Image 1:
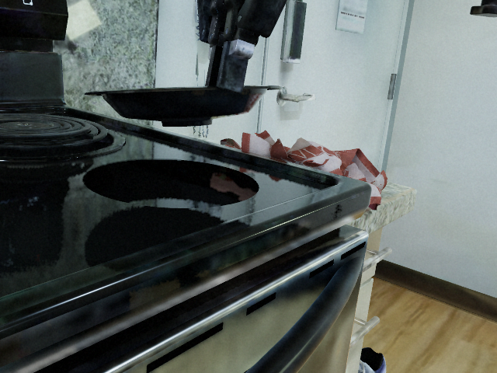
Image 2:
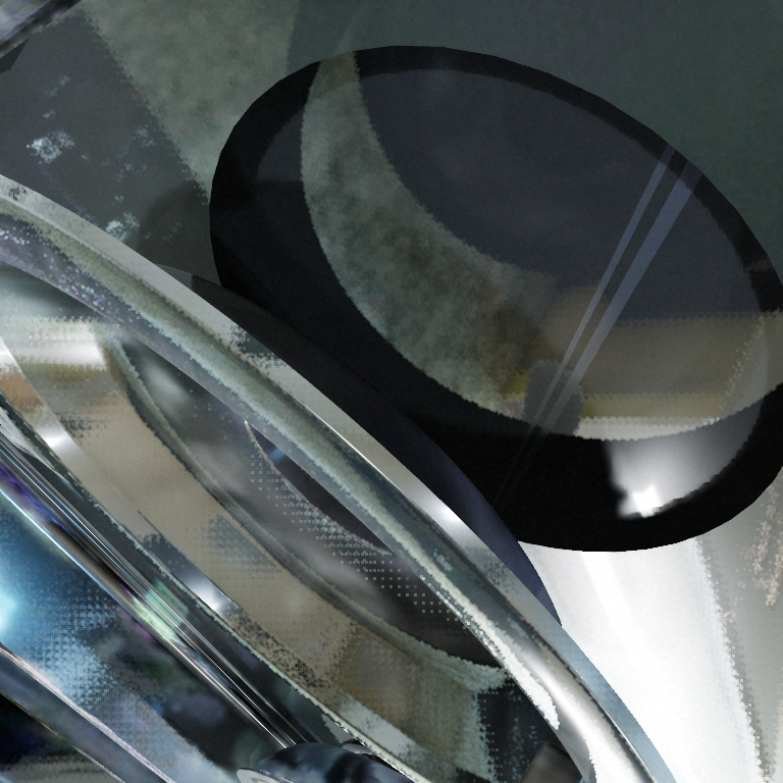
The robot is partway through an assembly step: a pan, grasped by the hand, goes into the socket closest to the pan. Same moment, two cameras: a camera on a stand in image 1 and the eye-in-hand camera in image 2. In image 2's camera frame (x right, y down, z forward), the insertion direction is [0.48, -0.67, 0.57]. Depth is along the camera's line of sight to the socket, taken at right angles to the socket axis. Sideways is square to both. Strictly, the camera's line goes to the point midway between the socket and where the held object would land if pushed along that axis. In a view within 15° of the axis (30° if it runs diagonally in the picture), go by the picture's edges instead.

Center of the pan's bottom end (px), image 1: (187, 125)
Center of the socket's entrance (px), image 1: (173, 180)
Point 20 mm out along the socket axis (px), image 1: (174, 160)
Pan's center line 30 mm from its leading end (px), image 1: (185, 94)
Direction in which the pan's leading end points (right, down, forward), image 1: [0.03, 0.98, 0.18]
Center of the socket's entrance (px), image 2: (460, 356)
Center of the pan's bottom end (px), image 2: (341, 462)
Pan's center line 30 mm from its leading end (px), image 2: (253, 563)
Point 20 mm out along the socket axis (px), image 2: (428, 404)
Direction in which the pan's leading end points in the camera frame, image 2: [0.59, -0.66, 0.46]
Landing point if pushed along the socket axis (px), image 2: (445, 317)
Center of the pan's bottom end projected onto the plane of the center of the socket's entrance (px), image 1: (184, 178)
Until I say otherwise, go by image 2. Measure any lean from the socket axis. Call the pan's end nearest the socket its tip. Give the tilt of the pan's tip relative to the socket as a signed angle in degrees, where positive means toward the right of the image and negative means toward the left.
+6°
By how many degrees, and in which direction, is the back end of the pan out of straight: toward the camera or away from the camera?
7°, away from the camera
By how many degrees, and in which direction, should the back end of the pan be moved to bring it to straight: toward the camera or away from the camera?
7°, toward the camera
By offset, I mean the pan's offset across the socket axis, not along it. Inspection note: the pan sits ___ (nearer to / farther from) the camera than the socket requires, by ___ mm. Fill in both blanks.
Nearer to, 10.4 mm
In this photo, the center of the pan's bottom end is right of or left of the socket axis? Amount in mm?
Left, 9.6 mm
